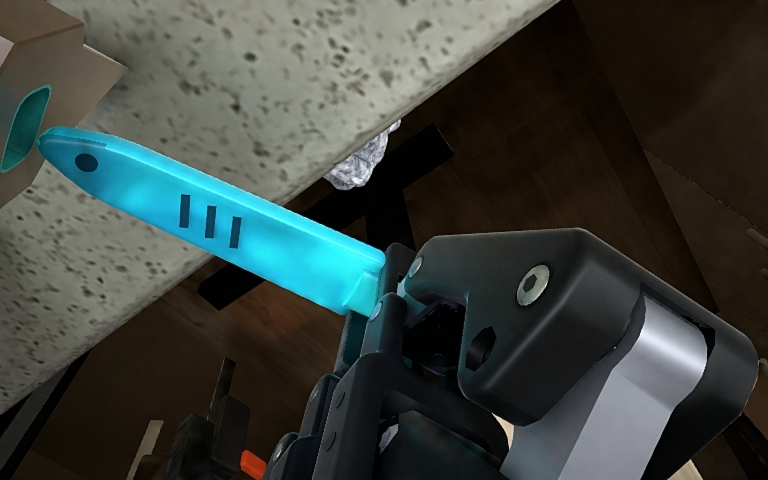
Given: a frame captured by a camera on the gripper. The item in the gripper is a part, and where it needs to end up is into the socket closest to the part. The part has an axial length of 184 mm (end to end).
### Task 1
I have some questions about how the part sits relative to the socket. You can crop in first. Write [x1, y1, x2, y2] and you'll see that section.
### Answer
[0, 20, 280, 300]
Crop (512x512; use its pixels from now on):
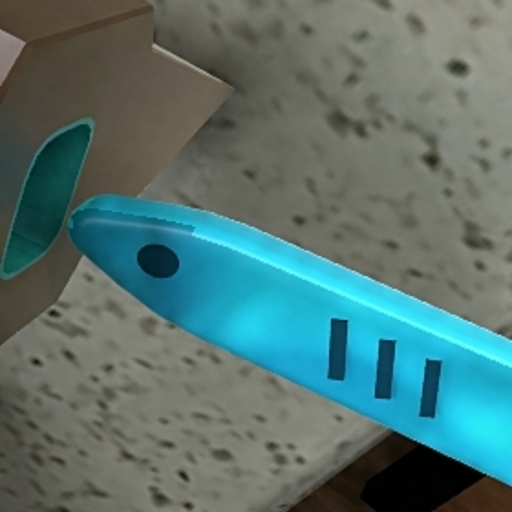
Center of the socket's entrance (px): [47, 199]
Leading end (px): [75, 212]
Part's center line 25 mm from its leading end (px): [265, 301]
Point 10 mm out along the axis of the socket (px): [128, 238]
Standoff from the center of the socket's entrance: 2.8 mm
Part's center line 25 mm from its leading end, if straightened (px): [263, 303]
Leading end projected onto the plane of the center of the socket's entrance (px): [52, 201]
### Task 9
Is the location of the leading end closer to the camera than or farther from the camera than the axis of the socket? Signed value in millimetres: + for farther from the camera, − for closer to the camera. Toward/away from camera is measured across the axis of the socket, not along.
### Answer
2.0
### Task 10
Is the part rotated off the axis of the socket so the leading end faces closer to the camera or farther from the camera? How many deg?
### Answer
2 deg closer
